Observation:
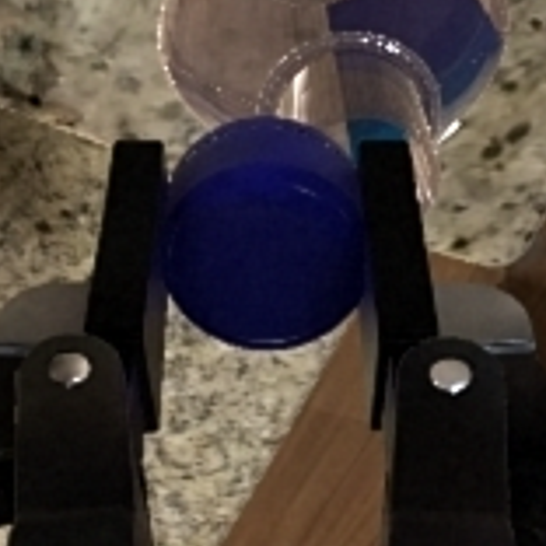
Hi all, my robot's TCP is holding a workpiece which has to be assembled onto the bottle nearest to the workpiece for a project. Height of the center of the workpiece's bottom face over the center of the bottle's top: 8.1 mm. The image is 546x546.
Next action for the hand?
Tilt the workpiece's back end 8° to the far side, pivoting on its leading end. Shift the workpiece 15 mm right and 2 mm to the far side. Then guide it straight on.
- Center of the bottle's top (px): (360, 179)
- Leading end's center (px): (266, 208)
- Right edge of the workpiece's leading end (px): (365, 198)
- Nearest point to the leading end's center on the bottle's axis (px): (366, 206)
